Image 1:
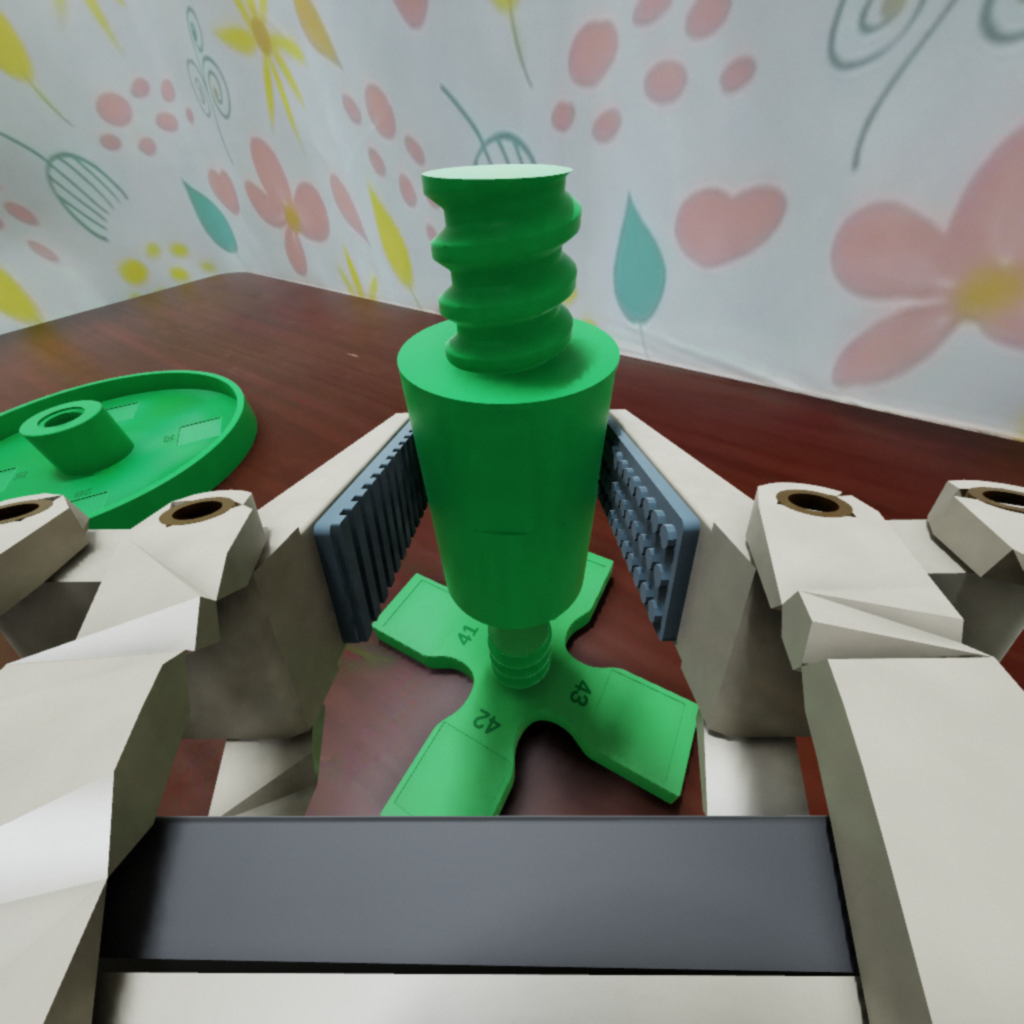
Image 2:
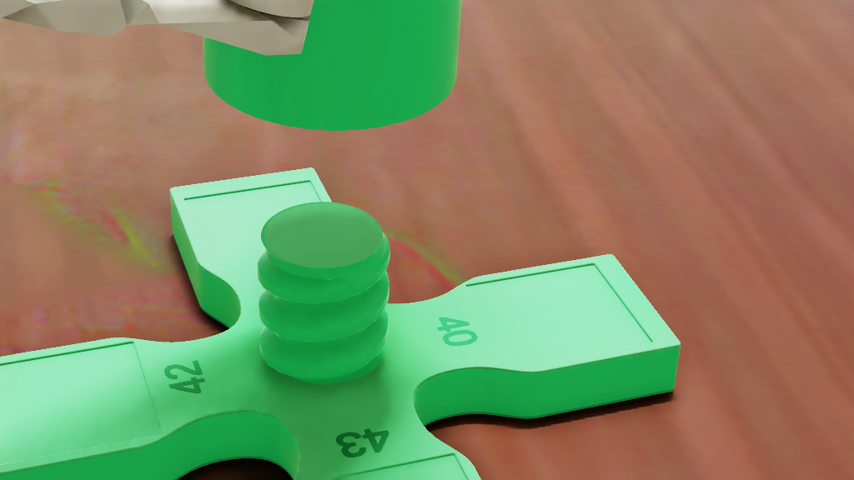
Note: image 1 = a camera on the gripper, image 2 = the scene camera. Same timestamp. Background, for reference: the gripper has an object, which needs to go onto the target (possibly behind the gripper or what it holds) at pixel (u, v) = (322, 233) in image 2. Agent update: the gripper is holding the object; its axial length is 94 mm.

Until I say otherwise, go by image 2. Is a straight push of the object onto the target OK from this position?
No. Move the object 1 mm left and 1 mm closer to the camera. Then guide it straight on.
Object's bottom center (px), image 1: (514, 567)
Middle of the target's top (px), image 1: (517, 627)
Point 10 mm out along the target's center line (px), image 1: (516, 612)
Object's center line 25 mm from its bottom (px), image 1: (512, 507)
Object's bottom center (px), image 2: (330, 67)
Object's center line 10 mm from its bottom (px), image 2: (331, 13)
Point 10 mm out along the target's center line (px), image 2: (322, 185)
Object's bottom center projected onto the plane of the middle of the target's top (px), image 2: (330, 229)
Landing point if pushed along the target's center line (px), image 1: (517, 622)

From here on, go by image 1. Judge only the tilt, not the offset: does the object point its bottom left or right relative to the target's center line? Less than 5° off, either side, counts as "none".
none

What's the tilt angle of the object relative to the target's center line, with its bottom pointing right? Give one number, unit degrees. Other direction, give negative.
-1
